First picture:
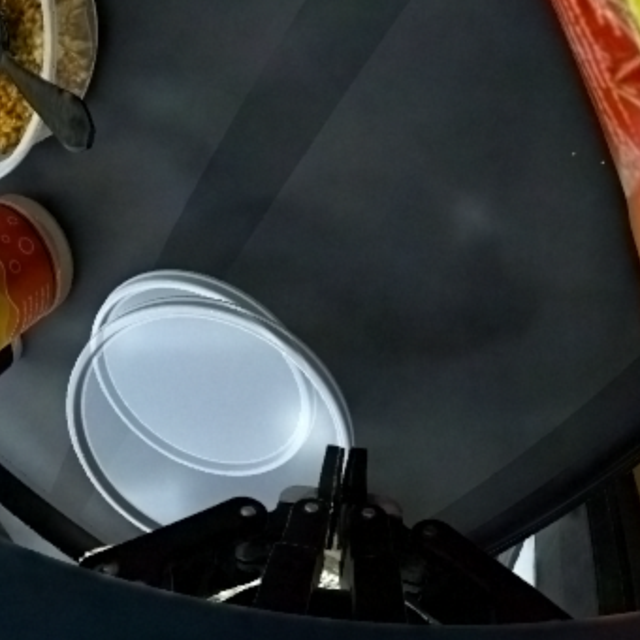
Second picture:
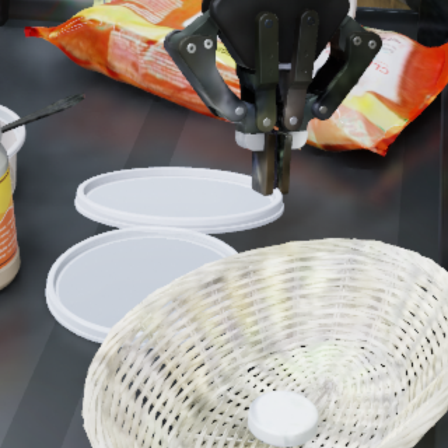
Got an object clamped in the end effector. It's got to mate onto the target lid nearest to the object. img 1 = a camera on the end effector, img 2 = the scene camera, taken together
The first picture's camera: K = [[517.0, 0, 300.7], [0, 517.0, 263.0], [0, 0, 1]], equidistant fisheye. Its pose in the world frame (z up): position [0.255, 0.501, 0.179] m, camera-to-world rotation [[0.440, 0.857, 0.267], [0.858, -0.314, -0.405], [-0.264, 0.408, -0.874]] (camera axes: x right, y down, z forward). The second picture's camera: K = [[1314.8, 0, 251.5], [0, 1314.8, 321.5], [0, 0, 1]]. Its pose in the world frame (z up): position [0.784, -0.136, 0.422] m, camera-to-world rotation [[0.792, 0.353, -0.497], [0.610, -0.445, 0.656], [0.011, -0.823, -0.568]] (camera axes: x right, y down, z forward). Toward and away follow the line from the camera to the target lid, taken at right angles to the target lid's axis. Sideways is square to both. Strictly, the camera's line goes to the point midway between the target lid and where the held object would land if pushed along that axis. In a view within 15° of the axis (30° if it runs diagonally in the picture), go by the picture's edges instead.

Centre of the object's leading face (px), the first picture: (203, 438)
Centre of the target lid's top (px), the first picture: (191, 390)
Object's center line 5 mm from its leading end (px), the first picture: (199, 445)
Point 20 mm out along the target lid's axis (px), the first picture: (173, 416)
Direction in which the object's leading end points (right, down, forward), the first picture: [0.13, -0.22, 0.97]
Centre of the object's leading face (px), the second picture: (179, 204)
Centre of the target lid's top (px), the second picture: (149, 276)
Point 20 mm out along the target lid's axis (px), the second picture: (147, 247)
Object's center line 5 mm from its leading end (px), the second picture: (180, 196)
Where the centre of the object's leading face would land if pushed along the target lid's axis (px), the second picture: (181, 259)
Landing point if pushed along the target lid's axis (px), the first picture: (236, 384)

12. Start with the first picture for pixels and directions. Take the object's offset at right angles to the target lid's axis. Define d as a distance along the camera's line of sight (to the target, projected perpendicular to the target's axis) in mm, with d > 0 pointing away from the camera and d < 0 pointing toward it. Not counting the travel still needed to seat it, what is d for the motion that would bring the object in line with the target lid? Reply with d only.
20.3

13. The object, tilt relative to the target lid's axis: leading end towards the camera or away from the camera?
Away

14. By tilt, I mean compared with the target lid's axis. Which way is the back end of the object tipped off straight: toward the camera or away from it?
The back end is tipped toward the camera.
